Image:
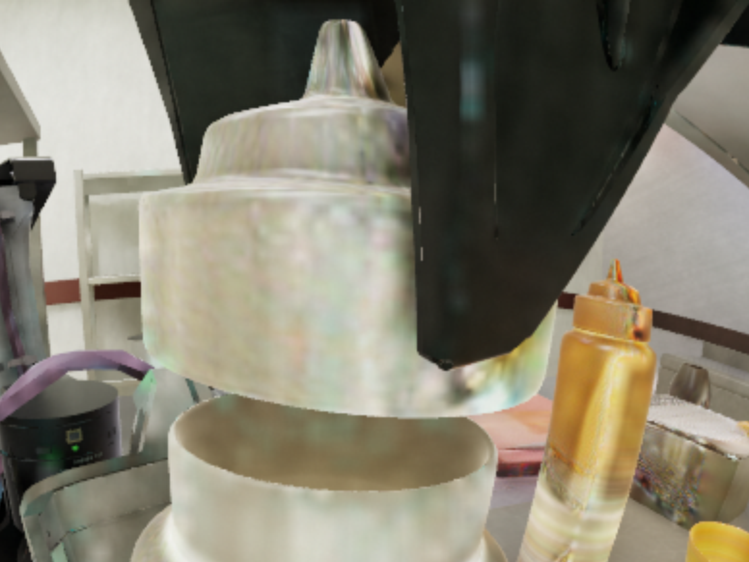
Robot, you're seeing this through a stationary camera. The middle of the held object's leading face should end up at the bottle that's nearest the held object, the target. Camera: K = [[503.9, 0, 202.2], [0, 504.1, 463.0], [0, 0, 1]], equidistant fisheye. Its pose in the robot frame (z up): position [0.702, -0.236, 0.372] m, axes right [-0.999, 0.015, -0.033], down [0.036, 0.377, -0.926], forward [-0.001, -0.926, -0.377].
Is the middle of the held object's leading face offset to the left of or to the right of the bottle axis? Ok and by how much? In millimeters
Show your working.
Lower end at (345, 337), bottle at (334, 423)
Gap along the axis ≈ 14.2 mm
Pushed straight on, it lands at (341, 427)
Its miss has a component of 7.3 px to the right
Scale that way ≈ 6.28 px/mm
Offset = 7.3 / 6.28 = 1.2 mm
Answer: right, 1.2 mm
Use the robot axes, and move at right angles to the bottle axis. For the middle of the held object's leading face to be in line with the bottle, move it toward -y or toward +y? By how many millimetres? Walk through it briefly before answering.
Move to the right ≈ -1.2 mm, along [-0.96, 0.28, 0.00]
Move further from the camera ≈ 2.0 mm, along [-0.28, -0.96, 0.00]
y: -1.2 × 0.28 + 2.0 × -0.96 = -2.3 mm
Answer: -y, 2.3 mm
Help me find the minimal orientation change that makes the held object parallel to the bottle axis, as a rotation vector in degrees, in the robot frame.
[8, 0, 0]
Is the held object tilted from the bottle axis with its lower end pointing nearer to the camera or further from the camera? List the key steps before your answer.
Lower end at (345, 337)
30 mm back along its center line: (353, 133)
If it were straight, that would be at (343, 137)
The difference has a component of 6.5 px nearer to the camera
At about 1.73 px/mm, that's 6.5 / 1.73 = 3.8 mm
Its tail end leans asin(3.8 / 30) = 7° that way, so its lower end points further from the camera
Answer: further
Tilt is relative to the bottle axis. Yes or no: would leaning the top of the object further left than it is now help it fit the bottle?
yes
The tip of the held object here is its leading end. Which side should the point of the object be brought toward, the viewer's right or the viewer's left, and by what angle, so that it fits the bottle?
The viewer's right, 3°
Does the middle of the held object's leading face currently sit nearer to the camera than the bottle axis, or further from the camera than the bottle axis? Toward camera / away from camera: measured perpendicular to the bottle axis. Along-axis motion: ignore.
nearer
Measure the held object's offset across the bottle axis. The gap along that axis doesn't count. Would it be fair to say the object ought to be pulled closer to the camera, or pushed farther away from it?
pushed
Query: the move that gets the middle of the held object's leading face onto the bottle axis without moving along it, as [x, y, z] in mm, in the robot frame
[0.5, -2.3, 0.0]
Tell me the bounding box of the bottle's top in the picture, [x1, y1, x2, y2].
[169, 385, 497, 493]
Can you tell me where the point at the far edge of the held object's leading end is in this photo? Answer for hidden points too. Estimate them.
(345, 300)
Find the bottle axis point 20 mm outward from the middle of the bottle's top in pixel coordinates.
(338, 296)
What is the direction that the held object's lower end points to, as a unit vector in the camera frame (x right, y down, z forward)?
[0.02, 0.87, 0.50]
